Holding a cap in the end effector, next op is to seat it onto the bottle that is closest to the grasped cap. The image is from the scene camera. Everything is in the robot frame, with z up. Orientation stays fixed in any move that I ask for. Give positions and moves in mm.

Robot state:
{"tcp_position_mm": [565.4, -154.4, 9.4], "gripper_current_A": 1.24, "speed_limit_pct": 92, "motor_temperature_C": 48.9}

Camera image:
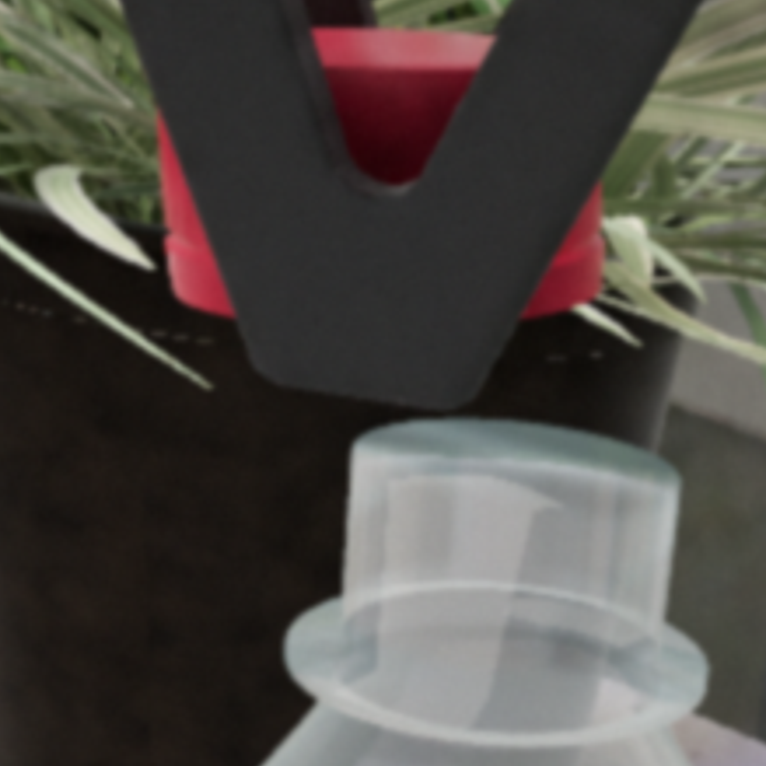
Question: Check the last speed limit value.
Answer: 92%
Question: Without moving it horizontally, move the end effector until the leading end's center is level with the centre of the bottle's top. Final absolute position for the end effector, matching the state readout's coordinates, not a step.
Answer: [565.4, -154.4, -2.4]
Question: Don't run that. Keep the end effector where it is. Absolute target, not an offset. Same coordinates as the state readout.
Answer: [565.4, -154.4, 9.4]
